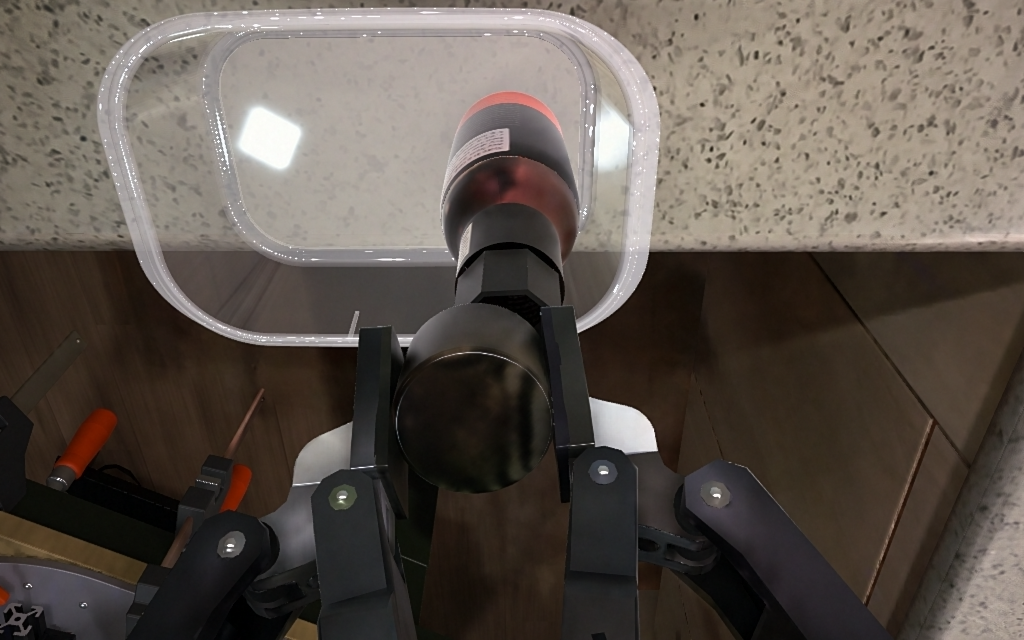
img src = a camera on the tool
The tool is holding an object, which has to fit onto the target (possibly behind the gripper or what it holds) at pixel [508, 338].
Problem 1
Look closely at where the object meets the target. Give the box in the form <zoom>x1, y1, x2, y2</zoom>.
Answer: <zoom>320, 210, 630, 520</zoom>
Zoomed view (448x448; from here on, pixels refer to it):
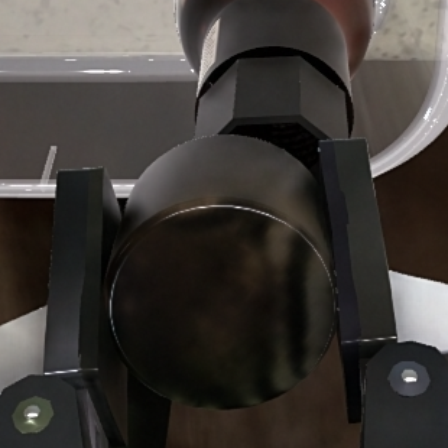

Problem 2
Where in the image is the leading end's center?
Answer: (227, 233)

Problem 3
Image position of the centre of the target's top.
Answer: (272, 185)

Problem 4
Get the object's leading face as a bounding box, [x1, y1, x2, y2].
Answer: [122, 133, 331, 325]

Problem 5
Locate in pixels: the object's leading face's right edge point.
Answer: (333, 238)

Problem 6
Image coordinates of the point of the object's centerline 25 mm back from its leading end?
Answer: (222, 310)

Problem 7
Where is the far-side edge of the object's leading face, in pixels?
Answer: (223, 326)

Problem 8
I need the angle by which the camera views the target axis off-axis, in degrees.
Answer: 33°

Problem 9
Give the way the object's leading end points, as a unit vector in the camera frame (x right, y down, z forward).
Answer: [-0.02, -0.37, 0.93]

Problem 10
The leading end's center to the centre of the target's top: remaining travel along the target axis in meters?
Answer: 0.0125 m

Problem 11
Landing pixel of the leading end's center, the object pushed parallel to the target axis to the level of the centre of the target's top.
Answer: (231, 190)

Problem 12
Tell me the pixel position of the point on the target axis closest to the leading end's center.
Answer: (271, 227)

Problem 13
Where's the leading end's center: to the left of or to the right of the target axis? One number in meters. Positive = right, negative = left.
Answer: -0.0070

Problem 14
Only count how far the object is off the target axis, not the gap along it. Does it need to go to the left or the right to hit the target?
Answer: right

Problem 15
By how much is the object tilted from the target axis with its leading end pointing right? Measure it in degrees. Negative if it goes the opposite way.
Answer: -1

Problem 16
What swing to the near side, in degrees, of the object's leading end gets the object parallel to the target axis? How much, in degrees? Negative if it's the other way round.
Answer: 10

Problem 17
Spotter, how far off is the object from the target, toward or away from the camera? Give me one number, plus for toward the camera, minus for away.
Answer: -1.6 mm
